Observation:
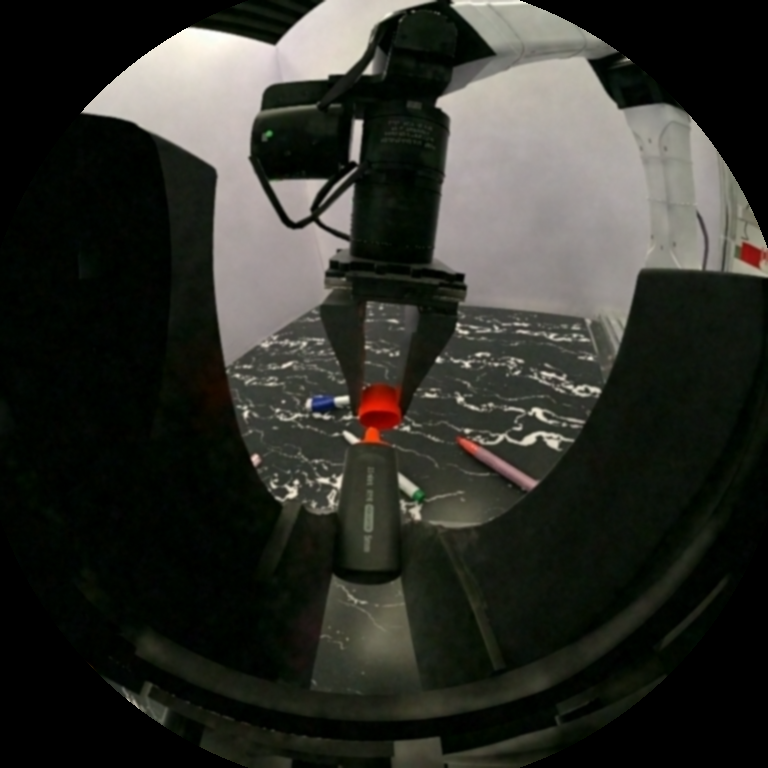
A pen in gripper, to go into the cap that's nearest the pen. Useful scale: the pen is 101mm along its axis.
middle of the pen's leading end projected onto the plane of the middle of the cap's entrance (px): (372, 422)
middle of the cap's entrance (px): (379, 420)
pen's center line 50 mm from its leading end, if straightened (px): (370, 494)

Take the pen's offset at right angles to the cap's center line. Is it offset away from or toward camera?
Away

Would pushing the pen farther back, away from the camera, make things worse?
Yes
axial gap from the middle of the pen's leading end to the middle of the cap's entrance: 6.0 mm
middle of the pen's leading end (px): (372, 428)
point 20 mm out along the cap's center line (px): (379, 442)

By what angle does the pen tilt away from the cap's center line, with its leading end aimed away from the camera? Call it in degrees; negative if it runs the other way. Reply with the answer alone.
10
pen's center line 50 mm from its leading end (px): (370, 482)
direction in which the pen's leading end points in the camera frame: [-0.01, -0.38, 0.93]
